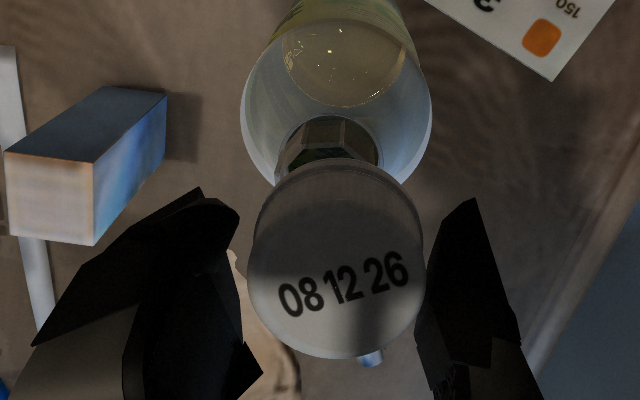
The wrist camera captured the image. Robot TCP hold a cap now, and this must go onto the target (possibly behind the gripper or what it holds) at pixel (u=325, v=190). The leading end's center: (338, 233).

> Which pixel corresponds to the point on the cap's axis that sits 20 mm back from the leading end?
(336, 283)
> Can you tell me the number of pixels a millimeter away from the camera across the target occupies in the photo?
3.7
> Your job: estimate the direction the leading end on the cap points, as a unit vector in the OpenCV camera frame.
[0.05, -0.37, 0.93]
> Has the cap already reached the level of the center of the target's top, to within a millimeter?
no
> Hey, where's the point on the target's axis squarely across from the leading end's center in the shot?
(318, 257)
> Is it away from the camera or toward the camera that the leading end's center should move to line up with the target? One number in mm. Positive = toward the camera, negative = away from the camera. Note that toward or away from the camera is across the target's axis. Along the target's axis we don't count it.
-5.7
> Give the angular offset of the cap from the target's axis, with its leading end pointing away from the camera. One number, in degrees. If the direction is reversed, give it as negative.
3
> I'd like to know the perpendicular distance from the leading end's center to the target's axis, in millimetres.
6.8 mm
